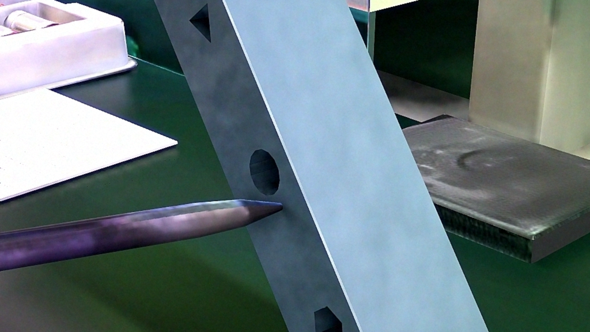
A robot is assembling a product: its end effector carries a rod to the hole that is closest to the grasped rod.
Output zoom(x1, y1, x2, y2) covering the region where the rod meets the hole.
zoom(130, 70, 340, 280)
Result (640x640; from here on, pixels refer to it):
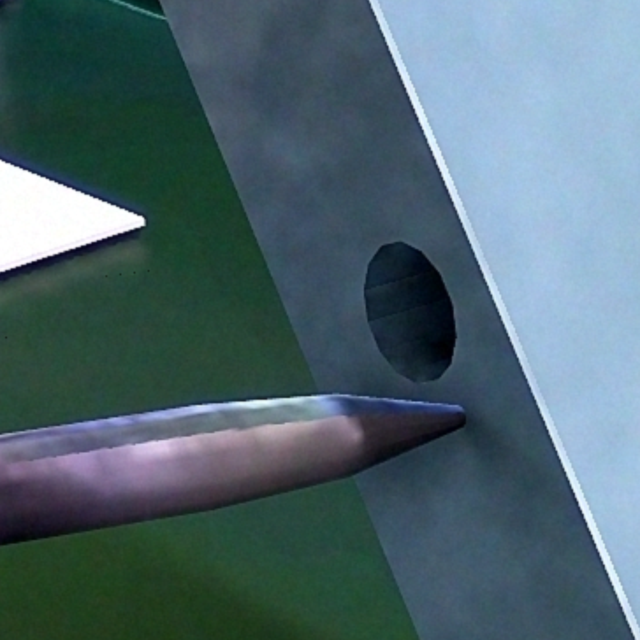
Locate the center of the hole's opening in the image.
[409, 313]
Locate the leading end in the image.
[459, 417]
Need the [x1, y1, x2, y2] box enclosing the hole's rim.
[364, 242, 455, 382]
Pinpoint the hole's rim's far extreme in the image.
[369, 326]
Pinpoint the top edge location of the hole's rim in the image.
[387, 242]
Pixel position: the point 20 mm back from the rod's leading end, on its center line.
[253, 450]
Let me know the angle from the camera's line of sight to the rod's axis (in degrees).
57
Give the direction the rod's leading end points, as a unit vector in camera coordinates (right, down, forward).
[0.82, -0.11, 0.56]
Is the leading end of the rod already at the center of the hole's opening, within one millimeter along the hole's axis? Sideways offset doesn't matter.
yes
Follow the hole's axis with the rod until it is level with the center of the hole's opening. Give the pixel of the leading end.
[464, 415]
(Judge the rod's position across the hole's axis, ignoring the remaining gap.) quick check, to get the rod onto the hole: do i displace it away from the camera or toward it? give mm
away from the camera, 3 mm
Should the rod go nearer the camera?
No
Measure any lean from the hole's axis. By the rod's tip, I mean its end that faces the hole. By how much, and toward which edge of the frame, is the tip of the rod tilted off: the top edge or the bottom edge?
7° toward the bottom edge
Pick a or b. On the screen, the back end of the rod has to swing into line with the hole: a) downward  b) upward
a
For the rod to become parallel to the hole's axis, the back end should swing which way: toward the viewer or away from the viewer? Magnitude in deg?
2 degrees toward
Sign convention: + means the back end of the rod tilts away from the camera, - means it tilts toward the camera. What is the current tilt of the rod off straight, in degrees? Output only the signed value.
+2
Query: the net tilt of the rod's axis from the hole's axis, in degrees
8
